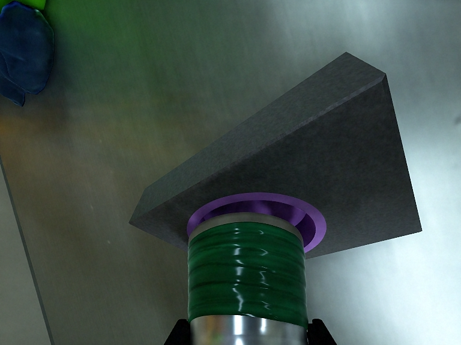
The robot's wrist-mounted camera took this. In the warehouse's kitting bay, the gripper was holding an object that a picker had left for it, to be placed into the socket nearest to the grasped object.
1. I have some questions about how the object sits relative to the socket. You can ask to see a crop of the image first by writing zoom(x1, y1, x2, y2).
zoom(140, 115, 370, 345)
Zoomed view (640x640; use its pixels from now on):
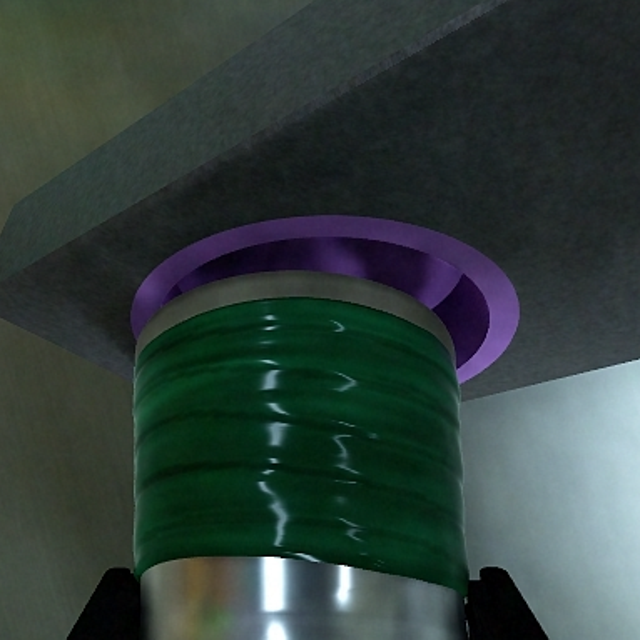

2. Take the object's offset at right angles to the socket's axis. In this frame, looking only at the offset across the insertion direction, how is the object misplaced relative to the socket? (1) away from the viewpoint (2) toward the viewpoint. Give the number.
1

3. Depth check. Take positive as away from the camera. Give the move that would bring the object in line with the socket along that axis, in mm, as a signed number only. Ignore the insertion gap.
-3.3

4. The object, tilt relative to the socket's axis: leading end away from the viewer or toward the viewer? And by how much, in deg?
away, 1°

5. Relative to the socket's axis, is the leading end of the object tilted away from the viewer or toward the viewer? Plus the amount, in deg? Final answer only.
away, 1°

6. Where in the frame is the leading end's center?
[292, 360]

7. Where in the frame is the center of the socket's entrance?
[319, 338]

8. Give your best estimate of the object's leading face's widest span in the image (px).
315 px

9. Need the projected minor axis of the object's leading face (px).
156 px

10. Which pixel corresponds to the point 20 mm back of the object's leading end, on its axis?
[294, 480]

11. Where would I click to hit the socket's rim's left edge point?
[160, 340]

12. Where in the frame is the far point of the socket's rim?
[319, 404]

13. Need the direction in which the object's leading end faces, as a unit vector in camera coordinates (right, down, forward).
[0.04, -0.67, 0.74]

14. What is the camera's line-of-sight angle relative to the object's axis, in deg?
63°

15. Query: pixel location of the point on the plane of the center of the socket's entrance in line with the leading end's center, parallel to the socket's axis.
[292, 347]

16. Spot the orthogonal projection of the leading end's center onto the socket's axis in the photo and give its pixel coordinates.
[320, 352]
